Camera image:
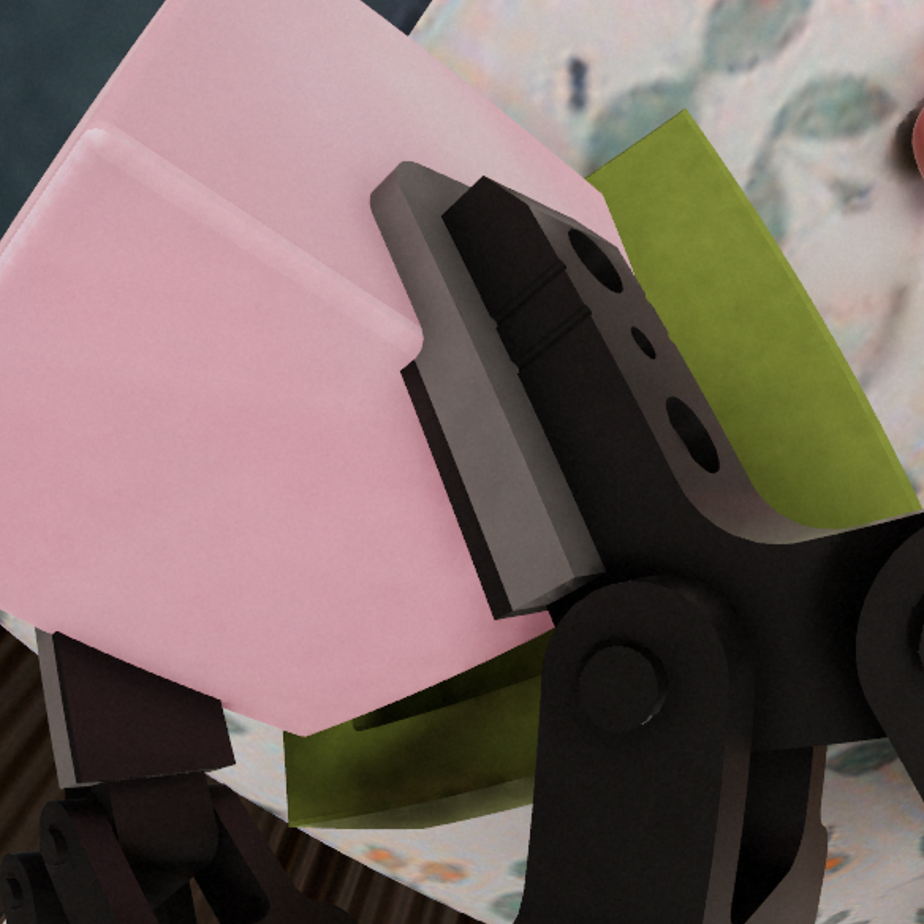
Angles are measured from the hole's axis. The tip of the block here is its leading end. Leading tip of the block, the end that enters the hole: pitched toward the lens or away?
Toward the lens
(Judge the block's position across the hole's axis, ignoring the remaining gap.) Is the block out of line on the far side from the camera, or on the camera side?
On the camera side, 8.0 mm.
